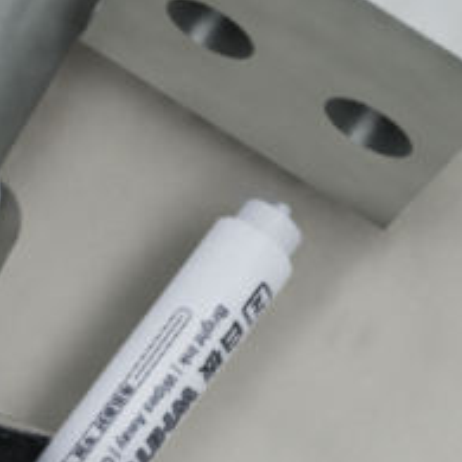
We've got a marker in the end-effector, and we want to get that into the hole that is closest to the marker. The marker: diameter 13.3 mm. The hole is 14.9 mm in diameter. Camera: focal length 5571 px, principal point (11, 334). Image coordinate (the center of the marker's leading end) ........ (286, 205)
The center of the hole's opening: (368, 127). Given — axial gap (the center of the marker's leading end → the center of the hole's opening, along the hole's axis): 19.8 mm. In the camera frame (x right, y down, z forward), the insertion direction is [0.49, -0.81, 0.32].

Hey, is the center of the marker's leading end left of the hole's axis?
Yes

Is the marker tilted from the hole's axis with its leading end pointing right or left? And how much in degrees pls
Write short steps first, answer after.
Leading end at (286, 205)
30 mm back along its center line: (170, 359)
If it were straight, that would be at (188, 370)
The difference has a component of 21.1 px left
At about 6.88 px/mm, that's 21.1 / 6.88 = 3.1 mm
Its rear end leans asin(3.1 / 30) = 6° that way, so its leading end points right
Final answer: 6° right

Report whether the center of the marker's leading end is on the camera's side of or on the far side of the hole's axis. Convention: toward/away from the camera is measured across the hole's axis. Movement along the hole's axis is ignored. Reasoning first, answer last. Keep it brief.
Leading end at (286, 205), hole at (368, 127)
Gap along the axis ≈ 19.8 mm
Pushed straight in, it lands at (349, 98)
Its miss has a component of 16.3 px towards the camera
Scale that way ≈ 2.58 px/mm
Offset = 16.3 / 2.58 = 6.3 mm
Final answer: Camera's side

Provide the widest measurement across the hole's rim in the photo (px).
99

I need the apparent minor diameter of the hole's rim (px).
38

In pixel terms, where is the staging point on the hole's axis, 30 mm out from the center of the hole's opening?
(272, 289)

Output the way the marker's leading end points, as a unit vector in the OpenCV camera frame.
[0.58, -0.76, 0.31]
